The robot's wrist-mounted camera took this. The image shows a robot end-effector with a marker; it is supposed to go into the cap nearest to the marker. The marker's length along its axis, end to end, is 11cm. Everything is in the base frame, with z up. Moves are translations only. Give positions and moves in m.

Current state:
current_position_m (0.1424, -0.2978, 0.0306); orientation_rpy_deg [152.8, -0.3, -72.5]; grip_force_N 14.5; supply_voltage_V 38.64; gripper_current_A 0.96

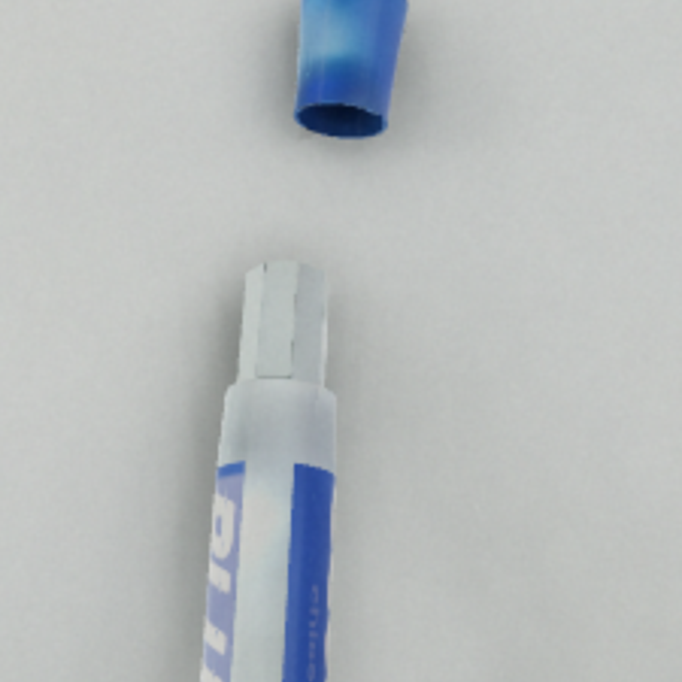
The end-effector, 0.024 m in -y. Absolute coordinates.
(0.1424, -0.3218, 0.0306)
